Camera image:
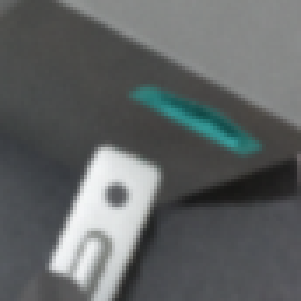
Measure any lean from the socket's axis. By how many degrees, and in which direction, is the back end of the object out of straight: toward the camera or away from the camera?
8°, away from the camera
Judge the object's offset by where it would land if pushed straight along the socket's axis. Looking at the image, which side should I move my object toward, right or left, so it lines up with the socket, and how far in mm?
Right, 5 mm
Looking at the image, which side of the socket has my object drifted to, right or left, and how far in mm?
Left, 5 mm
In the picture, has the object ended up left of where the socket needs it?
Yes
